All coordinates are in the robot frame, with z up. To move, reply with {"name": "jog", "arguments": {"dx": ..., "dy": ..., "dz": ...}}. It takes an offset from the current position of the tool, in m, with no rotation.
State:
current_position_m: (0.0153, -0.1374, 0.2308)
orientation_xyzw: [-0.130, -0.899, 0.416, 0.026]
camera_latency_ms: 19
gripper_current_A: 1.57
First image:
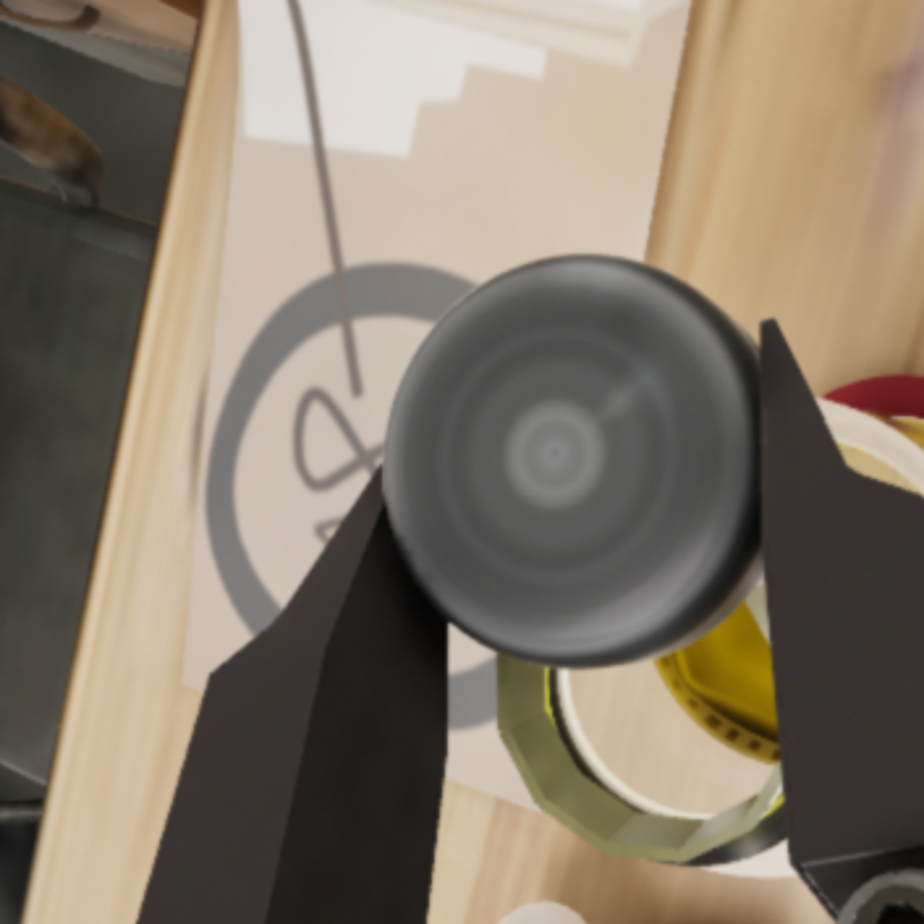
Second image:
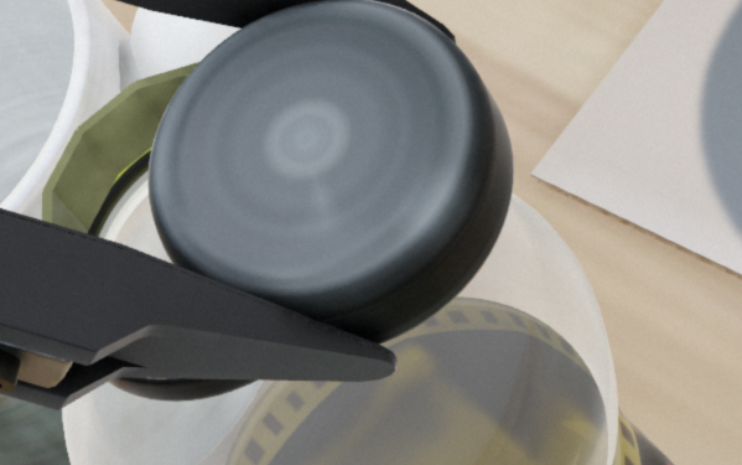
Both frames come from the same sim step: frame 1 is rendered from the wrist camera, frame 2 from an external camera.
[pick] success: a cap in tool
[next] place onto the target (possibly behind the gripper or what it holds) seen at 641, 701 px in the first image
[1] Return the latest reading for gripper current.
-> 1.57 A
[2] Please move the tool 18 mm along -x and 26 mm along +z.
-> {"name": "jog", "arguments": {"dx": -0.0180, "dy": 0.0000, "dz": 0.0260}}
